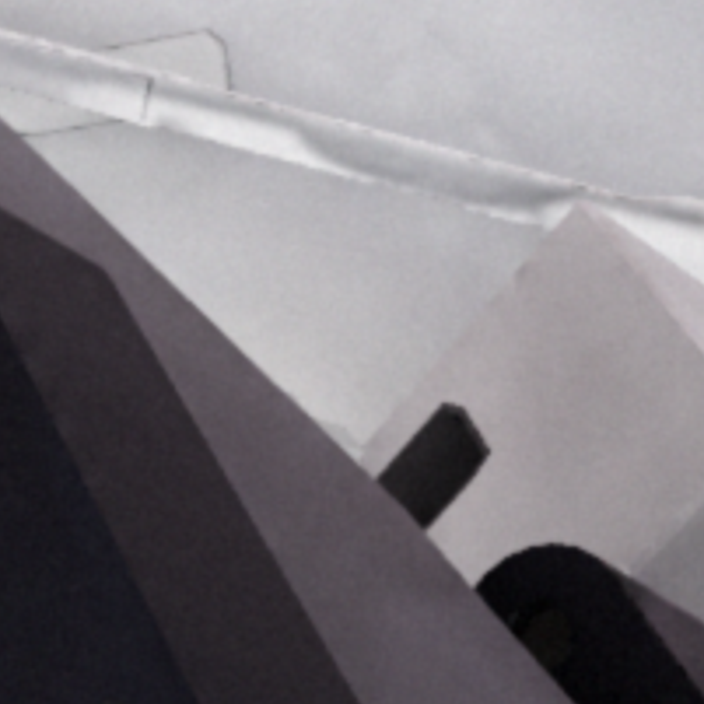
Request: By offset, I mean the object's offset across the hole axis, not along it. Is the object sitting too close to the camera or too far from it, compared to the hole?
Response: Too far
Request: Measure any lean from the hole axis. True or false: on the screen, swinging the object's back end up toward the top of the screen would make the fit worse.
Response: False
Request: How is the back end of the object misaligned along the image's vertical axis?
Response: Tilted down
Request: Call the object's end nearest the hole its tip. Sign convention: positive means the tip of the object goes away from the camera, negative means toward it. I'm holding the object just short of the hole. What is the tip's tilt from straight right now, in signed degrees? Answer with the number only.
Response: 22
